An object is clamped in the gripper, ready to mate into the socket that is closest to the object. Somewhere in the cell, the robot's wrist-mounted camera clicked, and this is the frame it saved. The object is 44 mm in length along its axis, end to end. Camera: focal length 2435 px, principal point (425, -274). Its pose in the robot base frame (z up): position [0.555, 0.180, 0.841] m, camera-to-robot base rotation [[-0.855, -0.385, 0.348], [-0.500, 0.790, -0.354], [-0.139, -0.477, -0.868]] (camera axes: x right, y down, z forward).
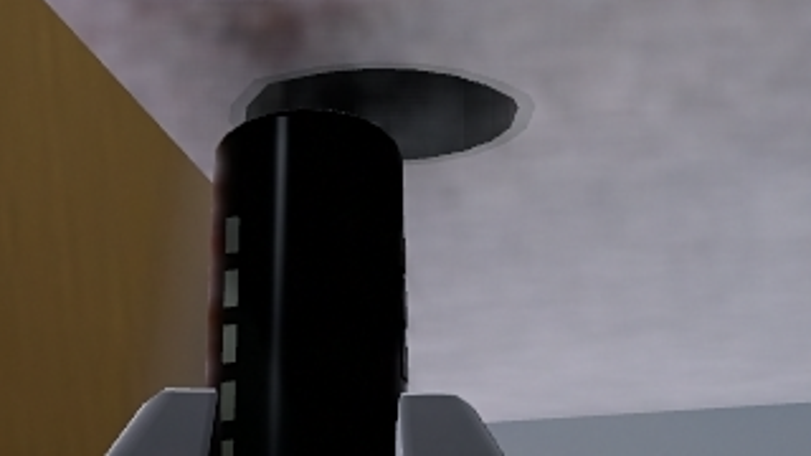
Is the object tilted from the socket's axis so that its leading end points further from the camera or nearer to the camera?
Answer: Further
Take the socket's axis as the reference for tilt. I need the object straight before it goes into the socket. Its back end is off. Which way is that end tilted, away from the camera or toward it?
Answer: Toward the camera.
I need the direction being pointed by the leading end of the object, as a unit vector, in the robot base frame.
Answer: [0.54, -0.82, -0.18]
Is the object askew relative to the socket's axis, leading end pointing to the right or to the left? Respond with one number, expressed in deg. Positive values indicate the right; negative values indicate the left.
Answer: 0
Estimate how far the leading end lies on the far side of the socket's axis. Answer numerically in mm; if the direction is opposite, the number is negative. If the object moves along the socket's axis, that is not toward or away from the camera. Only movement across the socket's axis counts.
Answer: -1.6
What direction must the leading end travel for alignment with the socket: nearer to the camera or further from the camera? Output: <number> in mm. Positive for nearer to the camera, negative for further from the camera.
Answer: -1.6
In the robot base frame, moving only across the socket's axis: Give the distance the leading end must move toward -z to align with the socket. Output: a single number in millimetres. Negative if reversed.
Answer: +2.3
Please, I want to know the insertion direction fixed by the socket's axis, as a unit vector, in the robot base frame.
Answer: [0.52, -0.86, 0.00]
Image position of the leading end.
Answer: (308, 131)
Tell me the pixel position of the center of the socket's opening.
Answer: (377, 117)
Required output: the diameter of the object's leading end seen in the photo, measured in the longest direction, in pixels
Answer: 182
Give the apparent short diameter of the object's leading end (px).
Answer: 91
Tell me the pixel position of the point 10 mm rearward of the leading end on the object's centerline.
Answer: (306, 300)
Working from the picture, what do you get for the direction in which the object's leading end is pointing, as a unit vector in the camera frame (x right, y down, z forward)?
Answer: [-0.02, -0.77, 0.63]
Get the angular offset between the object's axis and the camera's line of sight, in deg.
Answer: 60
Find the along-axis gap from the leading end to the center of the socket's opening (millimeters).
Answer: 1.4
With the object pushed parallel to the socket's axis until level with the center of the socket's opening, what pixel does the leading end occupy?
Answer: (308, 107)
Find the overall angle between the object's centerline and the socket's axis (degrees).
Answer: 10
